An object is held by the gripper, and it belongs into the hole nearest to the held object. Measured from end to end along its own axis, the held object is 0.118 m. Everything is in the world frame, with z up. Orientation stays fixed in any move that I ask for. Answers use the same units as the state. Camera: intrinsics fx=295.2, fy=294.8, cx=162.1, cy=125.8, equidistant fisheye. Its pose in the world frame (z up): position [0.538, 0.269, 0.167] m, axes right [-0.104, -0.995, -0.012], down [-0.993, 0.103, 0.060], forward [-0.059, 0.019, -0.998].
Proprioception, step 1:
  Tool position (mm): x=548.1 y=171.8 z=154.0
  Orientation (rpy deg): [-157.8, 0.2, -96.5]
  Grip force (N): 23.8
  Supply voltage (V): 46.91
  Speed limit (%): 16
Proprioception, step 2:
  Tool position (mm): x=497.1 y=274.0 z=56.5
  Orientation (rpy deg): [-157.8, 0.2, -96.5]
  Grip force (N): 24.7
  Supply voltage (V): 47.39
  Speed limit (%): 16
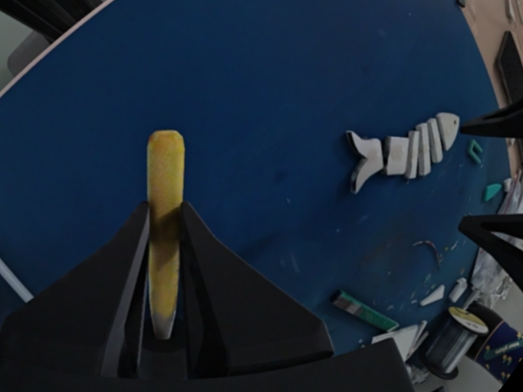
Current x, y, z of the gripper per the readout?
x=497.1 y=274.0 z=56.5
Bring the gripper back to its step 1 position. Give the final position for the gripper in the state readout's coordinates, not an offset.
x=548.1 y=171.8 z=154.0
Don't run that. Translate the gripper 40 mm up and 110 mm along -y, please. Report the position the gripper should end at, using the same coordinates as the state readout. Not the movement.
x=497.1 y=164.0 z=96.5
